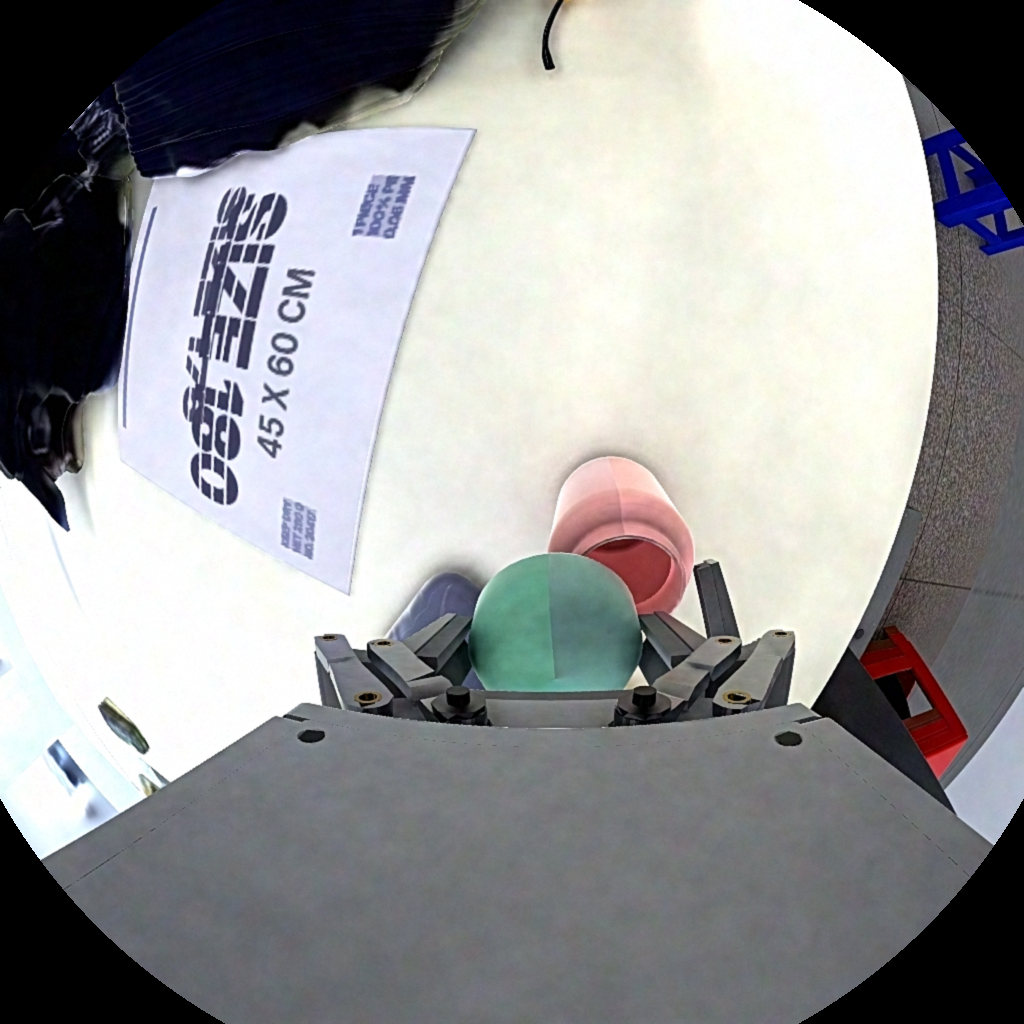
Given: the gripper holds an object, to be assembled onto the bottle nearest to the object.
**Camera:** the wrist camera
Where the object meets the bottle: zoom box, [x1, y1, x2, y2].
[350, 390, 810, 850]
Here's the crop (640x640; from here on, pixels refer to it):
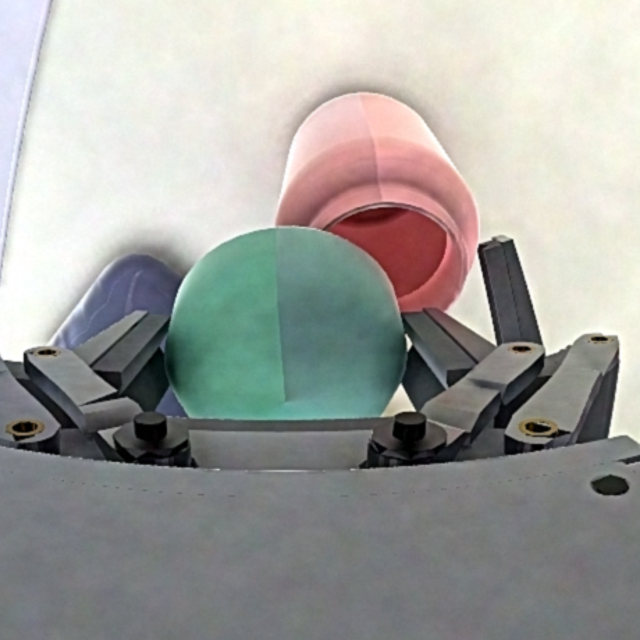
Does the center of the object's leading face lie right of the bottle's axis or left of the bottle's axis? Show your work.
Leading end at [285, 320], bottle at [383, 274]
Gap along the axis ≈ 7.7 mm
Pushed straight on, it lands at [287, 307]
Its miss has a component of 97.0 px left
Scale that way ≈ 2.96 px/mm
Offset = 97.0 / 2.96 = 32.8 mm
Final answer: Left
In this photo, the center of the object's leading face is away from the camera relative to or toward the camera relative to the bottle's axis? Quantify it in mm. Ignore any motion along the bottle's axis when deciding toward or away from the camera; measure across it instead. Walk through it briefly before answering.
Leading end at [285, 320], bottle at [383, 274]
Gap along the axis ≈ 7.7 mm
Pushed straight on, it lands at [287, 307]
Its miss has a component of 31.0 px away from the camera
Scale that way ≈ 2.53 px/mm
Offset = 31.0 / 2.53 = 12.3 mm
Final answer: 12.3 mm away
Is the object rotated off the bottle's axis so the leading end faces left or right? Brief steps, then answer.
Leading end at [285, 320]
30 mm back along its center line: [285, 377]
If it were straight, that would be at [277, 377]
The difference has a component of 8.1 px right
At about 3.47 px/mm, that's 8.1 / 3.47 = 2.3 mm
Its back end leans asin(2.3 / 30) = 4° that way, so its leading end points left
Final answer: Left
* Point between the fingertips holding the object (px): [286, 339]
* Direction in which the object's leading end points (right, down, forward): [0.09, -0.32, 0.94]
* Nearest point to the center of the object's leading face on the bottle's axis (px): [385, 286]
